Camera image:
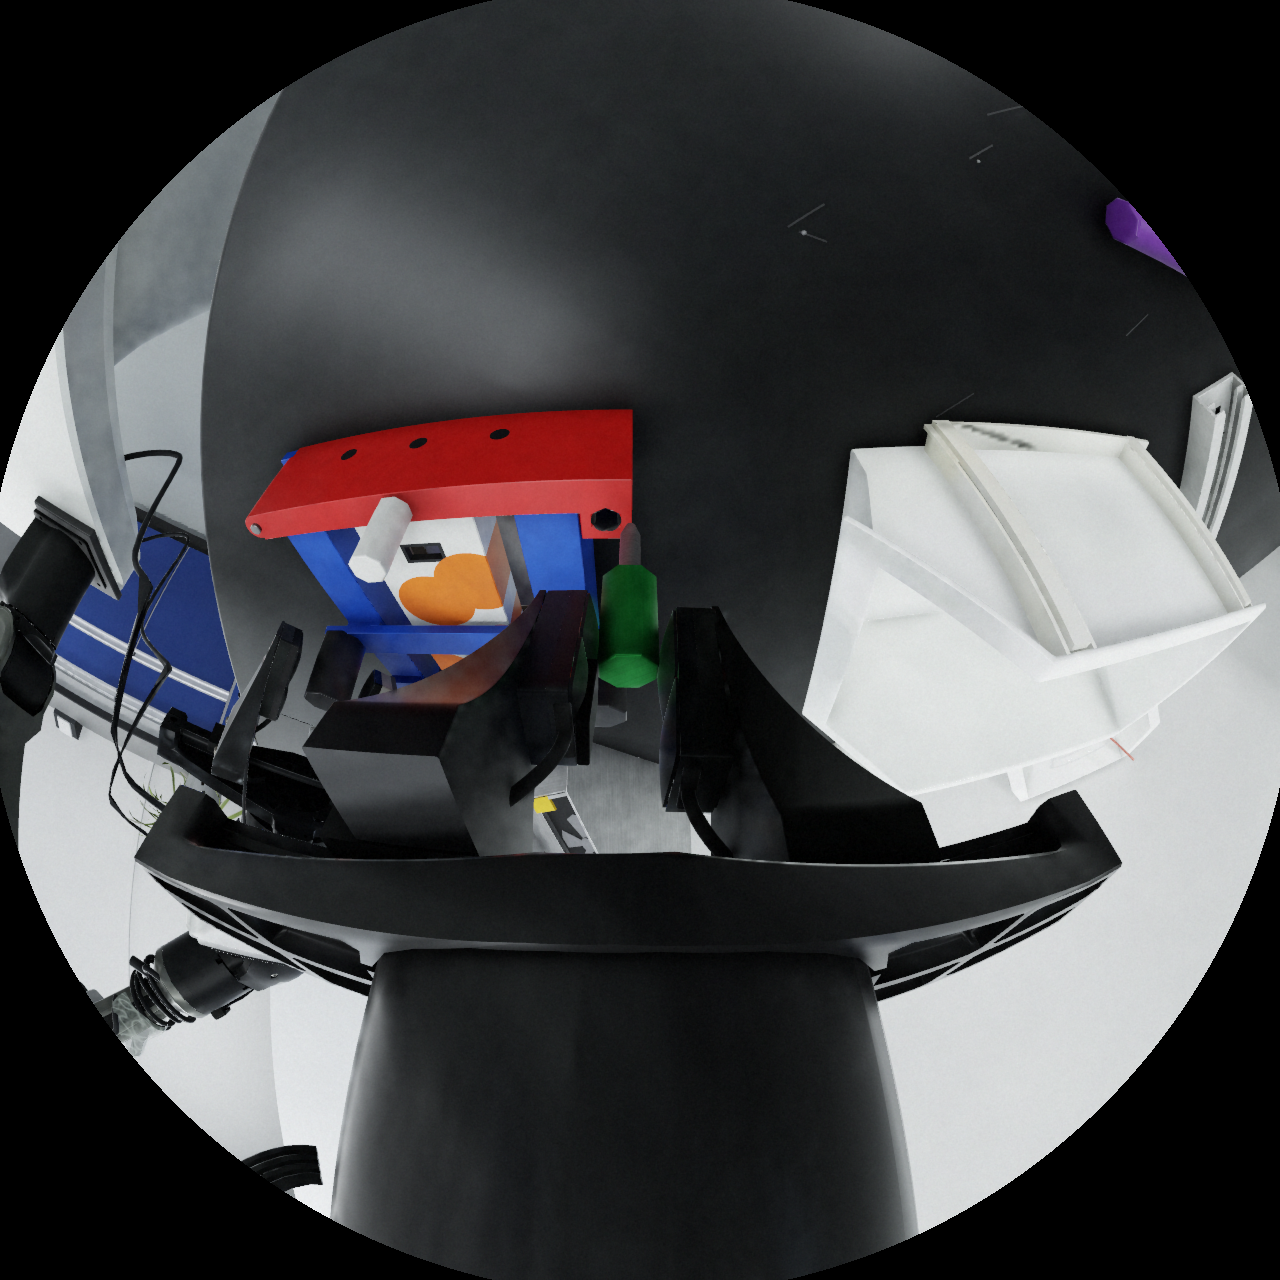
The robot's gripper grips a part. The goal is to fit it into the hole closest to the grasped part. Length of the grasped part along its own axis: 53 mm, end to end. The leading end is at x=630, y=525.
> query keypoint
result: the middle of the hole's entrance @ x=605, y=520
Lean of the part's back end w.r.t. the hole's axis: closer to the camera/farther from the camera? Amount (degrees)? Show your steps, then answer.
If it were straight, the part would be seen about 43° from end-on
It's seen about 38° from end-on
Its back end leans 43 - 38 = 5° closer to the camera, so its leading end points farther from the camera
=> closer, 5 degrees

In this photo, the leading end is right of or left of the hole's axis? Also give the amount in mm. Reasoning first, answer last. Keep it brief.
Leading end at x=630, y=525, hole at x=605, y=520
Gap along the axis ≈ 2.6 mm
Pushed straight in, it lands at x=630, y=520
Its miss has a component of 24.5 px right
Scale that way ≈ 3.25 px/mm
Offset = 24.5 / 3.25 = 7.5 mm
=> right, 7.5 mm

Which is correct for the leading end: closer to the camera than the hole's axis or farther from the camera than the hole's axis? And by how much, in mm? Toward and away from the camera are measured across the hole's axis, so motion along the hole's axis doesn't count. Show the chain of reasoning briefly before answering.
Leading end at x=630, y=525, hole at x=605, y=520
Gap along the axis ≈ 2.6 mm
Pushed straight in, it lands at x=630, y=520
Its miss has a component of 1.4 px closer to the camera
Scale that way ≈ 2.38 px/mm
Offset = 1.4 / 2.38 = 0.6 mm
=> closer, 0.6 mm

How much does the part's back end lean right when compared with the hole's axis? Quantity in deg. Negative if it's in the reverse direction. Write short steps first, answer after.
Leading end at x=630, y=525
50 mm back along its center line: x=628, y=662
If it were straight, that would be at x=629, y=671
The difference has a component of 2.0 px left
At about 4.27 px/mm, that's 2.0 / 4.27 = 0.5 mm
Its back end leans asin(0.5 / 50) = 1° that way, so its leading end points right
=> -1

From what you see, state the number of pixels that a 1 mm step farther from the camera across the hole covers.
2.4

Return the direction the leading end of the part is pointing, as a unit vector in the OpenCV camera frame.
[0.00, -0.80, 0.60]
